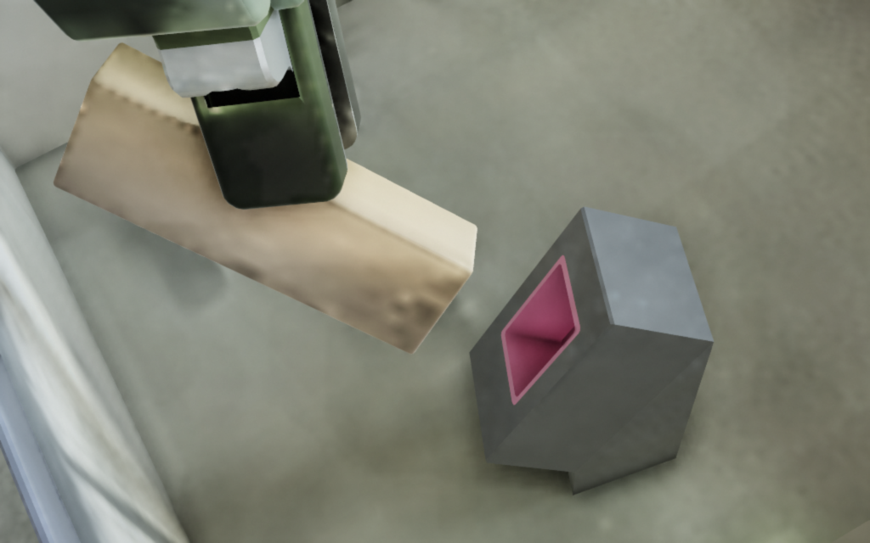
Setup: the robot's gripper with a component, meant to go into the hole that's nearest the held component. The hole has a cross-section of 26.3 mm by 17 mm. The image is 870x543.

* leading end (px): [445, 291]
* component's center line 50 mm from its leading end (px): [211, 178]
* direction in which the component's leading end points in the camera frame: [0.88, 0.43, 0.23]
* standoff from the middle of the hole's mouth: 23.5 mm
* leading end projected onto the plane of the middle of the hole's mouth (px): [549, 309]
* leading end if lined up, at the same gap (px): [434, 314]
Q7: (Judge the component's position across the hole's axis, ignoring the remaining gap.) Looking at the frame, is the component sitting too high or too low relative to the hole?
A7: Too high
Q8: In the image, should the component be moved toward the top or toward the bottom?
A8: Bottom
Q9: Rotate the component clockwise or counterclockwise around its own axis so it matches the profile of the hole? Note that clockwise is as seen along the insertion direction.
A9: clockwise
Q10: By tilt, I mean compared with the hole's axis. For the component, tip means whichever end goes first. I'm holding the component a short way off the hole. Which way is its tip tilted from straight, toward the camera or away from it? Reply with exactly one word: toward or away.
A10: toward
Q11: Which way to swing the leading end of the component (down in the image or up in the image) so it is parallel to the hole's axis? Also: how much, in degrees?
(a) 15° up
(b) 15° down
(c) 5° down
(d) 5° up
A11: a
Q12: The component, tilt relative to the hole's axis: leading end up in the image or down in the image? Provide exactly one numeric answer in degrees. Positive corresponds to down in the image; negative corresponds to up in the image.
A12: 15
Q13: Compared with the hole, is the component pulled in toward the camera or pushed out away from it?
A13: Pulled in
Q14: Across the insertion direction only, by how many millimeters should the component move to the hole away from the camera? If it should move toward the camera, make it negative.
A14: +3.5 mm
